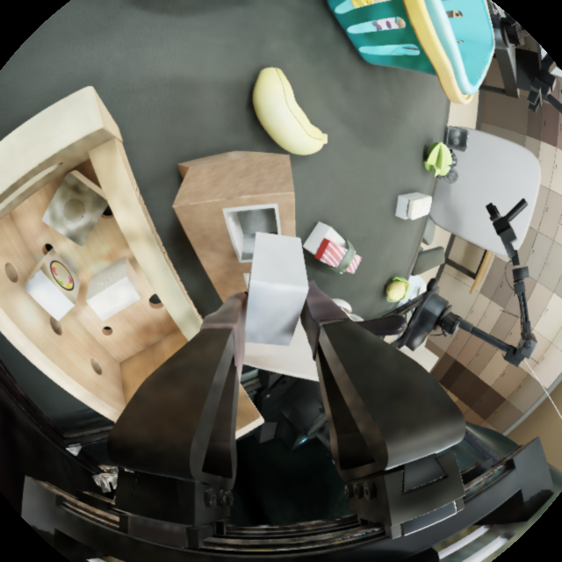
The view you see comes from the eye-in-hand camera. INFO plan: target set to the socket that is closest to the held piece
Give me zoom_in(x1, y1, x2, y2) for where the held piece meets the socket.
zoom_in(170, 140, 400, 370)
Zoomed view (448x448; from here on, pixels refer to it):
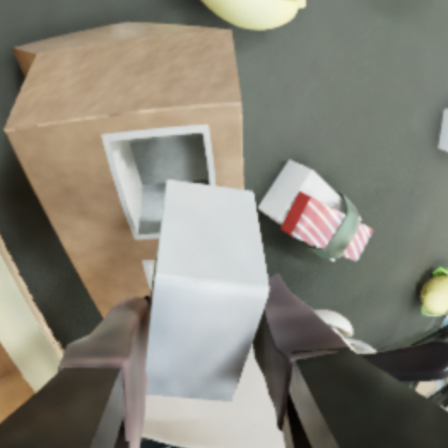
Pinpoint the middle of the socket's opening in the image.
(166,189)
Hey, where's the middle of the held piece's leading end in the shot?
(198,243)
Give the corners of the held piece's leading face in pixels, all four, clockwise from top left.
(166,176), (253,188), (225,297), (152,289)
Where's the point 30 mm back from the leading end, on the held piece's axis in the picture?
(198,325)
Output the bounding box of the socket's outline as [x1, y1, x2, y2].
[107, 132, 214, 234]
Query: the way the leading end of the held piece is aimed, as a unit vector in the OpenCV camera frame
[-0.02, -0.65, 0.76]
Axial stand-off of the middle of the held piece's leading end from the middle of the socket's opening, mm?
19.4 mm
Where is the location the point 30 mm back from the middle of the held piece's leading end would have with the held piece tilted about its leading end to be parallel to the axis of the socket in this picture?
(201,347)
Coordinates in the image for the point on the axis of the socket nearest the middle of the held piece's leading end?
(164,243)
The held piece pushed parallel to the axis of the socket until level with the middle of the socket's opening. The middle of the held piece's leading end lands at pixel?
(197,189)
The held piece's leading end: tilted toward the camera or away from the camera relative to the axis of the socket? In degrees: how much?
away, 17°
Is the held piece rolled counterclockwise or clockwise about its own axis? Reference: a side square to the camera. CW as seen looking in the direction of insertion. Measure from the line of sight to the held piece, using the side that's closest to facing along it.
clockwise
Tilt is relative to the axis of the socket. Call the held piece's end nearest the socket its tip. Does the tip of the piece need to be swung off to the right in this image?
No.
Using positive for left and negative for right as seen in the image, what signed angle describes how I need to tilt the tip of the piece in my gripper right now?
2°
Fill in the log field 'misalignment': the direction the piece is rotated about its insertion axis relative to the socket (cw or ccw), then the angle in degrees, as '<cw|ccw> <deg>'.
cw 14
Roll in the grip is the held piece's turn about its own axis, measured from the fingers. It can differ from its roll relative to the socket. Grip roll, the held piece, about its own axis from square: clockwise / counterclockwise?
clockwise
